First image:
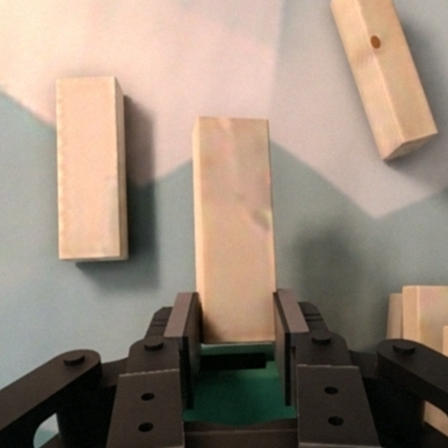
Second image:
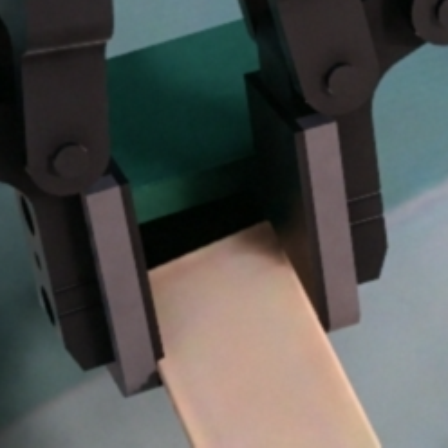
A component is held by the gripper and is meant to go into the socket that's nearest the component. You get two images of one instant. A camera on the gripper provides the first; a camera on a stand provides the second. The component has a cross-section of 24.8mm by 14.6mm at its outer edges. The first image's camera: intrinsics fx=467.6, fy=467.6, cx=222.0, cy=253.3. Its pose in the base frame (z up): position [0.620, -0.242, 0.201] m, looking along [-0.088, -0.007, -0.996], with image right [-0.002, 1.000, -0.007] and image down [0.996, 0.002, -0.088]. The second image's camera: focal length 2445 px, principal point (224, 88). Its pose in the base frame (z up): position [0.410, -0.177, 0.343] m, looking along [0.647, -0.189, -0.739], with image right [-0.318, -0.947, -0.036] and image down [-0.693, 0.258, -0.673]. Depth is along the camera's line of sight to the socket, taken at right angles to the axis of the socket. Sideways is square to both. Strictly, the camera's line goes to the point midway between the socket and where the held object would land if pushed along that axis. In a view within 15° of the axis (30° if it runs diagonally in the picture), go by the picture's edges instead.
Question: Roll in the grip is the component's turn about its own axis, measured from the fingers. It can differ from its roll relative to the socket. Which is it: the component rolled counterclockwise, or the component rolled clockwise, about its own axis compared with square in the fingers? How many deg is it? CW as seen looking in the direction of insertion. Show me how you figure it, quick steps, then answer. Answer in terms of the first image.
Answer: Across its leading end, its midline runs from (200, 344) to (273, 340)
Square in the fingers, that would run from (200, 343) to (275, 341)
So it's rolled about 11° counterclockwise
Final answer: 11 degrees counterclockwise
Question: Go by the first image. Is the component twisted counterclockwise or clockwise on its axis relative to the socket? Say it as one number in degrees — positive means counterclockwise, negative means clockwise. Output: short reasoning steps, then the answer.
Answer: Across its leading end, its midline runs from (200, 344) to (273, 340)
Matched to the socket, that would run from (200, 343) to (275, 341)
So it's rolled about 11° counterclockwise
Final answer: 11
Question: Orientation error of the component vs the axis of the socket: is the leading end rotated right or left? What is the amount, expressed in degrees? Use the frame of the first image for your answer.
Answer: 0 degrees
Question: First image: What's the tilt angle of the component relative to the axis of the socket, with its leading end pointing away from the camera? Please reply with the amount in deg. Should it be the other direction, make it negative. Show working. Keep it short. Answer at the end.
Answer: If it were straight, the component would be seen about 72° from end-on
It's seen about 87° from end-on
Its tail end leans 87 - 72 = 15° farther from the camera, so its leading end points closer to the camera
Final answer: -15
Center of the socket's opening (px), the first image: (227, 361)
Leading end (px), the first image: (237, 342)
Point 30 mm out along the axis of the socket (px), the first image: (223, 272)
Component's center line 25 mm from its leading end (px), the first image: (234, 267)
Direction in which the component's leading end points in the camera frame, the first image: [0.04, 0.99, -0.13]
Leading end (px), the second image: (202, 273)
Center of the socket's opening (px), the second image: (210, 241)
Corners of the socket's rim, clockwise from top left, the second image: (126, 227), (281, 178), (290, 253), (139, 302)
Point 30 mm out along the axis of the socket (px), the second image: (279, 357)
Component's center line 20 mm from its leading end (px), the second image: (249, 374)
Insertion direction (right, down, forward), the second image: [-0.35, -0.53, 0.78]
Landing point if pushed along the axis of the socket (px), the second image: (188, 250)
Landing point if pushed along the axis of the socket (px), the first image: (238, 360)
